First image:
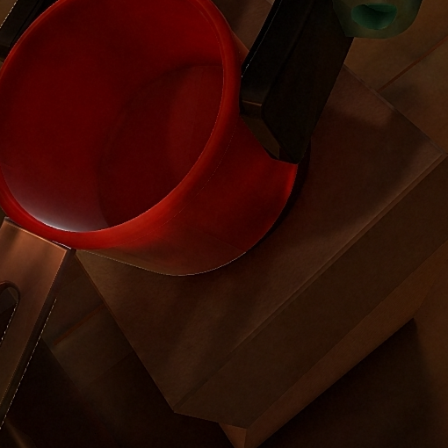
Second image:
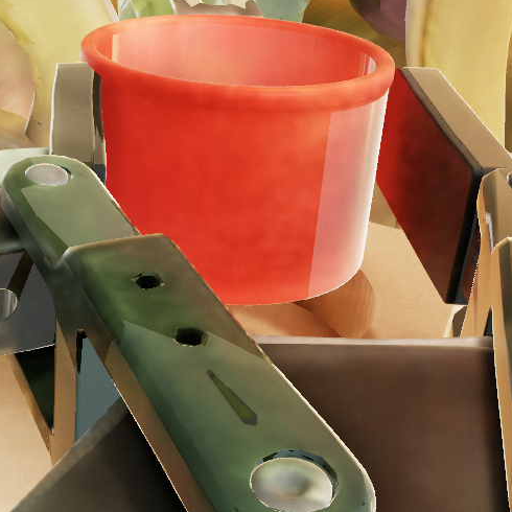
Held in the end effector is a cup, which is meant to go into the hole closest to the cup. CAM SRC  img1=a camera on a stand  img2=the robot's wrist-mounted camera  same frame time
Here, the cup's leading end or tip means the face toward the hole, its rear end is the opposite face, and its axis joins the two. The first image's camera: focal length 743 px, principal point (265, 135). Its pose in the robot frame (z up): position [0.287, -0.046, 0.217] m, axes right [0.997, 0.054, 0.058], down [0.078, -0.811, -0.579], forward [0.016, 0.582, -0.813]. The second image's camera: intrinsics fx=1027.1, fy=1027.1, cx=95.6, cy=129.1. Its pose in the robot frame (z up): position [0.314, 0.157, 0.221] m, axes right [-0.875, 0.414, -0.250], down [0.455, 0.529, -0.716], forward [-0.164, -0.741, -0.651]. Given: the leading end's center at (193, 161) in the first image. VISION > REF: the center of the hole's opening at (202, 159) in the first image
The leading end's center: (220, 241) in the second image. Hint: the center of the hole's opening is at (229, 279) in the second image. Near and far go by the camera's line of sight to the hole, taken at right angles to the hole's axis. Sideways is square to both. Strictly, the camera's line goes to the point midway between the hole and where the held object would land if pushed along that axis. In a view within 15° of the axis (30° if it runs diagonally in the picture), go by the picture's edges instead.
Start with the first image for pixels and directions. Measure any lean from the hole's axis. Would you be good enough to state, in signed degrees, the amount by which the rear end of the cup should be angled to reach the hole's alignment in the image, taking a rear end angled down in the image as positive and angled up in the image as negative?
-4°
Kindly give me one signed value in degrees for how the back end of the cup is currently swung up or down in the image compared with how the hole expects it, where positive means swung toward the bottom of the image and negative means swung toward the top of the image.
+4°
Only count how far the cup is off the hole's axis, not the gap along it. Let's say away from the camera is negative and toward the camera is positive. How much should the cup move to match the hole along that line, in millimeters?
-2.8 mm
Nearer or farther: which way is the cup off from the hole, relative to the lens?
Nearer
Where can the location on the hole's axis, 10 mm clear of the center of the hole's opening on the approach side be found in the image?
(182, 141)
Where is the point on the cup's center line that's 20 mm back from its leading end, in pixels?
(145, 130)
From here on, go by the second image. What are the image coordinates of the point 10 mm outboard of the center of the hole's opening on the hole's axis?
(235, 230)
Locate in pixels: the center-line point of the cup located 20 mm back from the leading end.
(228, 134)
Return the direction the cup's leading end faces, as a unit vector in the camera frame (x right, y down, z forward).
[-0.03, 0.95, 0.32]
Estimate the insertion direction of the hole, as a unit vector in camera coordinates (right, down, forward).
[-0.05, 0.92, 0.40]
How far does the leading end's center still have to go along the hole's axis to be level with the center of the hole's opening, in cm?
0.62 cm
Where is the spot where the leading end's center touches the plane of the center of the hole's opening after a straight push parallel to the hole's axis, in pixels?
(216, 271)
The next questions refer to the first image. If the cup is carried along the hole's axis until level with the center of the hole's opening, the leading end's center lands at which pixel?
(205, 172)
